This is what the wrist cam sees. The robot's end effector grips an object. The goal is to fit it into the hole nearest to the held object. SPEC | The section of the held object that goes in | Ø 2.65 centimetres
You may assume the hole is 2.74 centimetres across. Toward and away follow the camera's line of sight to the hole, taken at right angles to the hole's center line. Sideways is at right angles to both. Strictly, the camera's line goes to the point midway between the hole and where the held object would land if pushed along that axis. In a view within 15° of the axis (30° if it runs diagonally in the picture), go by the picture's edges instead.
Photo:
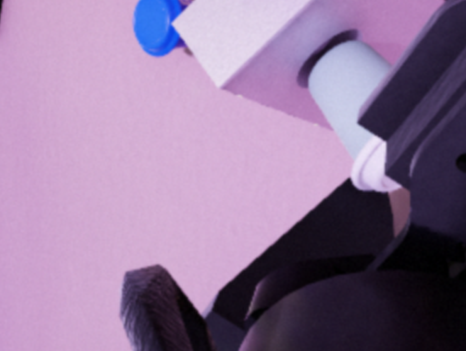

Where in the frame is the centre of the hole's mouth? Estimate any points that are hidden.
[330, 59]
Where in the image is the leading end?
[337, 66]
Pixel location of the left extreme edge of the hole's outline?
[299, 86]
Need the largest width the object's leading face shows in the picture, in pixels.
74
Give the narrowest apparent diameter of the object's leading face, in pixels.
38
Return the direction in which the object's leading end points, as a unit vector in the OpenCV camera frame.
[-0.49, -0.67, 0.56]
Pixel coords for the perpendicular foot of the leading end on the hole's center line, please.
[337, 67]
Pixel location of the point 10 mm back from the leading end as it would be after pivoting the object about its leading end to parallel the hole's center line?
[356, 88]
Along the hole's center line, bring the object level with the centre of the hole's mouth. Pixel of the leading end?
[330, 58]
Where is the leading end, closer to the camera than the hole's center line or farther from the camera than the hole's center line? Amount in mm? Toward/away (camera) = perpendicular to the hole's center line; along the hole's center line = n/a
0 mm
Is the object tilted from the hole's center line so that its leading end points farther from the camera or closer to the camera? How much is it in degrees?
9° farther
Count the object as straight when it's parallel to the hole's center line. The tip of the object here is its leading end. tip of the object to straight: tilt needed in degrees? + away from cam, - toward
-9°
